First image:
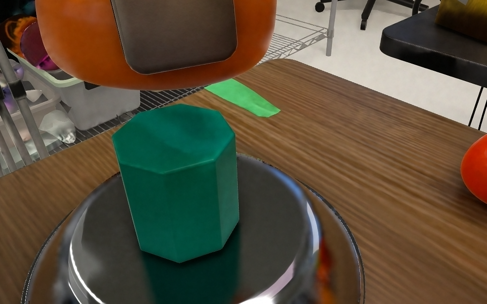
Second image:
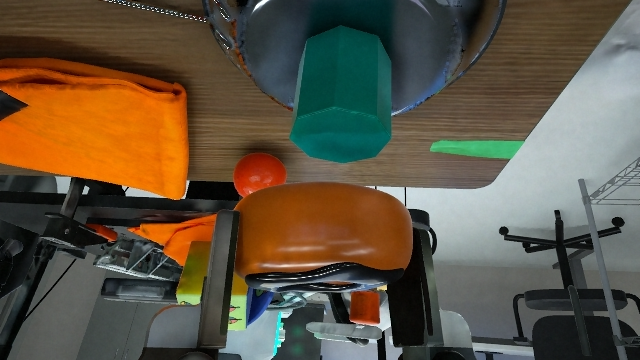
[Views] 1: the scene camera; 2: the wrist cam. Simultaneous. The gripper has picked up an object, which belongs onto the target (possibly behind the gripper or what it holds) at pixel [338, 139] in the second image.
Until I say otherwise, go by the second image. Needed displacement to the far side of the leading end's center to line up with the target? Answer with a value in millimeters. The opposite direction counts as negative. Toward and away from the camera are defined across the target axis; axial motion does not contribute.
1

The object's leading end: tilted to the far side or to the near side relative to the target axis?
near side

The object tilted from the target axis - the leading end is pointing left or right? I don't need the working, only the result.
left

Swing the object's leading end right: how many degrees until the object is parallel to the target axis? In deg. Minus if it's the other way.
3.5
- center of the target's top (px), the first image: [173, 133]
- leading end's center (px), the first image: [166, 56]
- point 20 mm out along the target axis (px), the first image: [164, 77]
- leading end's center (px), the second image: [321, 205]
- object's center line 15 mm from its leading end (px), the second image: [320, 247]
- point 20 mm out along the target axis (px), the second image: [335, 185]
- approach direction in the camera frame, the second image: [0.08, -0.90, 0.43]
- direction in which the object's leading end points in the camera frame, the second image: [0.02, -0.93, 0.37]
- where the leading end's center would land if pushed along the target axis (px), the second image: [327, 137]
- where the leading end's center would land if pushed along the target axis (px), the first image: [178, 140]

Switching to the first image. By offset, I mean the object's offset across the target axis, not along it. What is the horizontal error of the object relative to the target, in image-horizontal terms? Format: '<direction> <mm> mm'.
right 1 mm

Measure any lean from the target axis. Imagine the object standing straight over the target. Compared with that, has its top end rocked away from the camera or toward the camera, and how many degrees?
Away from the camera, 4.9 degrees.

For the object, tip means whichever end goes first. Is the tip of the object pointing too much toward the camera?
Yes

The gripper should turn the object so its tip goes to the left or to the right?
So the tip goes to the right.
